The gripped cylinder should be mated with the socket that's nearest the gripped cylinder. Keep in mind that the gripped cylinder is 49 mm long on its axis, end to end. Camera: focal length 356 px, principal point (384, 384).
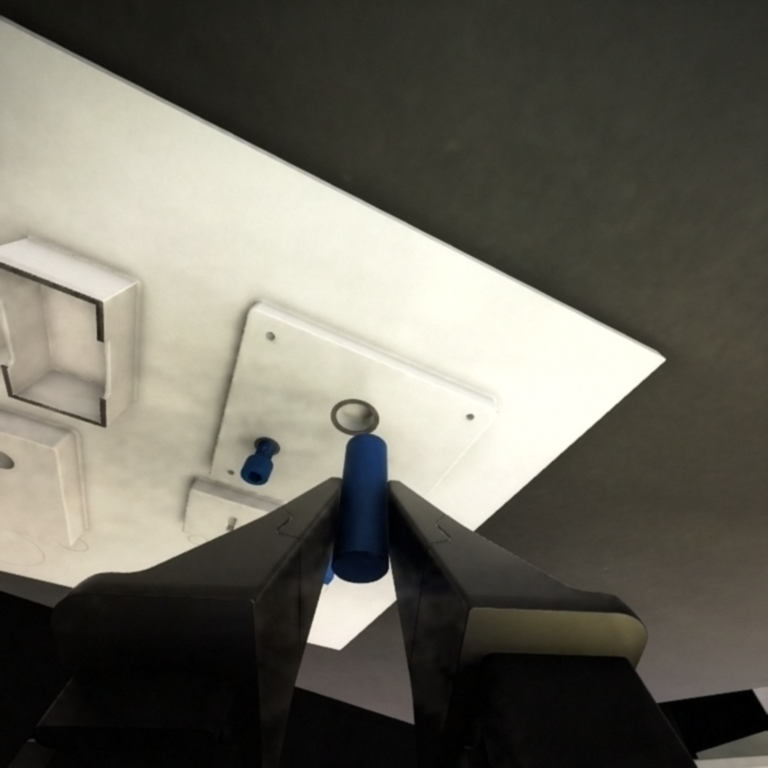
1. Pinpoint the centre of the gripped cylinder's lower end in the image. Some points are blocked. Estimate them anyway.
(366, 448)
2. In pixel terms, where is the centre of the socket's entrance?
(354, 418)
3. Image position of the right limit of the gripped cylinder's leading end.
(387, 450)
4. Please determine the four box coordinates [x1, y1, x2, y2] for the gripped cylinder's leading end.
[346, 432, 387, 462]
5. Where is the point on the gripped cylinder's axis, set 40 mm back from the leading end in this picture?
(361, 540)
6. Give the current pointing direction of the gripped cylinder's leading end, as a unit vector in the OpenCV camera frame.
[0.00, -0.55, 0.84]
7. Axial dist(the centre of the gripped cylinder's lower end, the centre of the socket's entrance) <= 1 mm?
No
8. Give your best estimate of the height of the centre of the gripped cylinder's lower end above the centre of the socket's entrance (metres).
0.0211 m
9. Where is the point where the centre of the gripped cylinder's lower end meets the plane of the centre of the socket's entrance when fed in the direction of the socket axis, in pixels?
(371, 413)
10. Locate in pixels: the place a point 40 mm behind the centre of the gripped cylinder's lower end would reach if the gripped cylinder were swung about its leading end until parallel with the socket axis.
(353, 543)
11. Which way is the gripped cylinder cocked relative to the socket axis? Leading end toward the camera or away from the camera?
Away
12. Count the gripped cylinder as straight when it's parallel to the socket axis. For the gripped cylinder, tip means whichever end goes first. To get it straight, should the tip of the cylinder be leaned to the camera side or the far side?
Lean it 3° to the camera side.
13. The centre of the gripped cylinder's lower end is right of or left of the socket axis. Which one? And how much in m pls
Right, 0.0070 m
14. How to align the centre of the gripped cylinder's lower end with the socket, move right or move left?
Left
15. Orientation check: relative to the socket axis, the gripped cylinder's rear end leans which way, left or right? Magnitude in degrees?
Right, 3°
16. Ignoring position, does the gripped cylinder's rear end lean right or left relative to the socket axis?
Right
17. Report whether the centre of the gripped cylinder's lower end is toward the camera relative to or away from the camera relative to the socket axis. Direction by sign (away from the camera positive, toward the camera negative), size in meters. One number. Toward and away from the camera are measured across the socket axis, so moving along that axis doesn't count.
-0.0042
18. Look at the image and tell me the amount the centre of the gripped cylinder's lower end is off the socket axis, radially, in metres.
0.0082 m
